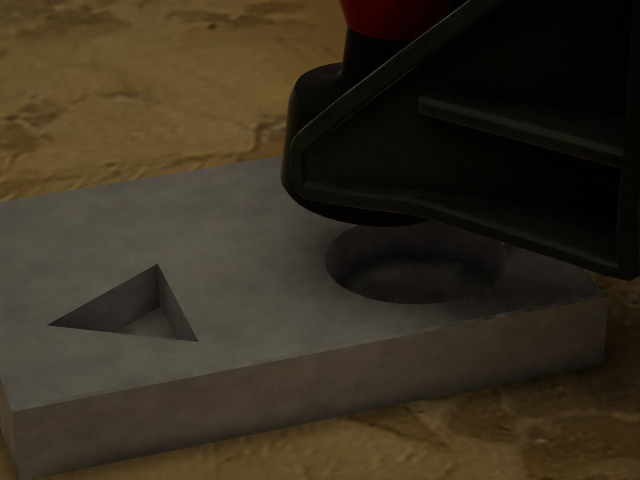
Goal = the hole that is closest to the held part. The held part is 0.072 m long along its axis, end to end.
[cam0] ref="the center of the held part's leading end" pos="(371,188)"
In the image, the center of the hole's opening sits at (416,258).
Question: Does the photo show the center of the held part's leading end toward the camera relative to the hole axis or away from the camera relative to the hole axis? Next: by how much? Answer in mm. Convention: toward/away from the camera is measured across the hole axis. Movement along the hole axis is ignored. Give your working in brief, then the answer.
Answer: Lower end at (371,188), hole at (416,258)
Gap along the axis ≈ 19.4 mm
Pushed straight in, it lands at (370,265)
Its miss has a component of 8.2 px toward the camera
Scale that way ≈ 2.36 px/mm
Offset = 8.2 / 2.36 = 3.5 mm
Answer: Toward, 3.5 mm
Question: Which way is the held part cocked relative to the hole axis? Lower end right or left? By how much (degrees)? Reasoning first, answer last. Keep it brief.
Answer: Lower end at (371,188)
30 mm back along its center line: (387,60)
If it were straight, that would be at (372,62)
The difference has a component of 14.3 px right
At about 4.81 px/mm, that's 14.3 / 4.81 = 3.0 mm
Its top leans asin(3.0 / 30) = 6° that way, so its lower end points left
Answer: Left, 6 deg
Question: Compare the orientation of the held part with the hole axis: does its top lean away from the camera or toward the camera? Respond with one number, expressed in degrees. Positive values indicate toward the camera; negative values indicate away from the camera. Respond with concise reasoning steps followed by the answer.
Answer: Lower end at (371,188)
30 mm back along its center line: (387,60)
If it were straight, that would be at (372,62)
The difference has a component of 2.8 px away from the camera
At about 2.09 px/mm, that's 2.8 / 2.09 = 1.3 mm
Its top leans asin(1.3 / 30) = 2° that way, so its lower end points toward the camera
Answer: -2
